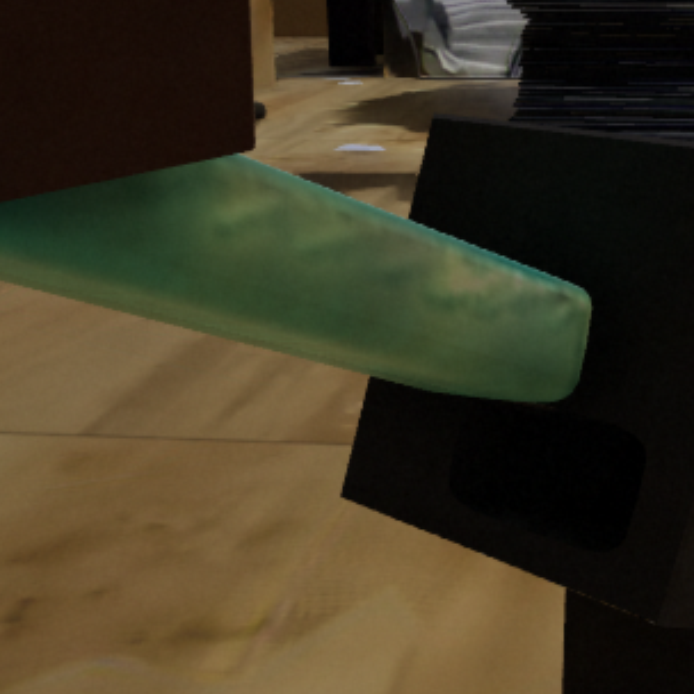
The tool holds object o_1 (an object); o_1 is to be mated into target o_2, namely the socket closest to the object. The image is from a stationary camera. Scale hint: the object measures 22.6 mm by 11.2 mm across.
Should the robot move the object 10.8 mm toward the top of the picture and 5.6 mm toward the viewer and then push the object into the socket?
No. That move goes the wrong way. Turn the object 7 deg clockwise, as seen from its rear end. Shift the object 10.8 mm toward the bottom of the picture and 5.6 mm toward the viewer. Then push it straight in.
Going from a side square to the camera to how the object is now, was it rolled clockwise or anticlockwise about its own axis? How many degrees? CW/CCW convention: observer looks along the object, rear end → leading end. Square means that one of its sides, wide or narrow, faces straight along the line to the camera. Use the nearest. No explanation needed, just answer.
9 deg anticlockwise
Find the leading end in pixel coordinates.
(502,341)
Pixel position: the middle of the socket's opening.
(541,469)
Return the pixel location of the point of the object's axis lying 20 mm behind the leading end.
(348,293)
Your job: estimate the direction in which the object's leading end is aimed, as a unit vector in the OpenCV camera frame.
[0.66, 0.05, 0.75]
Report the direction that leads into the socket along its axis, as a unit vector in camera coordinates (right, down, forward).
[0.67, 0.03, 0.74]
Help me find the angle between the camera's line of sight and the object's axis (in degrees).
42
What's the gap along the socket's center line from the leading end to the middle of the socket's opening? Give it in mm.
3.2 mm
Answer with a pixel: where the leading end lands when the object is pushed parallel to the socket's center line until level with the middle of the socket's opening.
(524,347)
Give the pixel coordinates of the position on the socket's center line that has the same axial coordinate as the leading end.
(519,465)
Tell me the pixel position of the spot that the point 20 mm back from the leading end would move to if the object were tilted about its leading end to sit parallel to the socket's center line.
(345,297)
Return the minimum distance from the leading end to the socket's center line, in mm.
12.1
